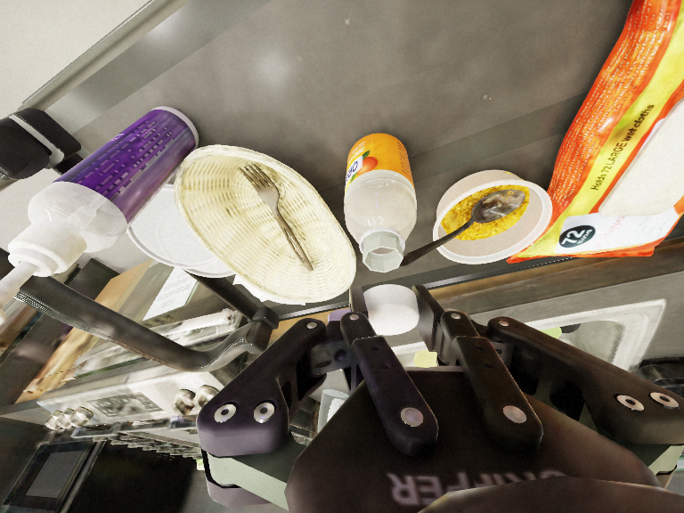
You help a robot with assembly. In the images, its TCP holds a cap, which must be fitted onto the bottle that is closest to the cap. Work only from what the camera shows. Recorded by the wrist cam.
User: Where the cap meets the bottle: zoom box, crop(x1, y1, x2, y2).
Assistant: crop(340, 220, 470, 350)
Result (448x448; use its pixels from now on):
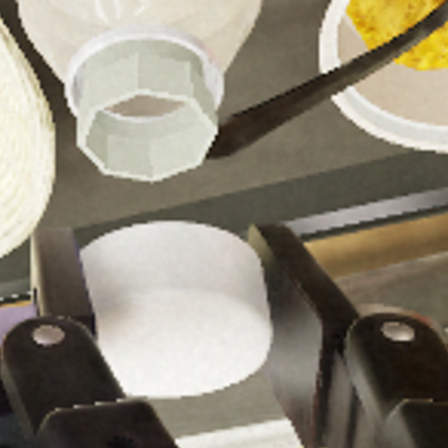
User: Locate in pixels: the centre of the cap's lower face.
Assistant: [163, 280]
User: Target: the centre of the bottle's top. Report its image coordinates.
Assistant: [147, 138]
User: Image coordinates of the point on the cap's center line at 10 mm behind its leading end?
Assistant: [167, 330]
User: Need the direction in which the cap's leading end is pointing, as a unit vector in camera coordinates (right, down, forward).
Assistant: [0.04, -0.73, 0.68]
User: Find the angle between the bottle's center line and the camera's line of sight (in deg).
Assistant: 48
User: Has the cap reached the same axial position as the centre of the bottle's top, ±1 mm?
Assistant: No
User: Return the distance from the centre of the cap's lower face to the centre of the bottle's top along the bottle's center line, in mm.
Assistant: 38.5
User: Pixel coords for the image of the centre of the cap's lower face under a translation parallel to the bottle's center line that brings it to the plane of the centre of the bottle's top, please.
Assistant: [149, 119]
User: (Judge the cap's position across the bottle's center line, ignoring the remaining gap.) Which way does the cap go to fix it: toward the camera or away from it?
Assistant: Away from the camera, 5.6 mm.
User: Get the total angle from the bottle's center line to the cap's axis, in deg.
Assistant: 0
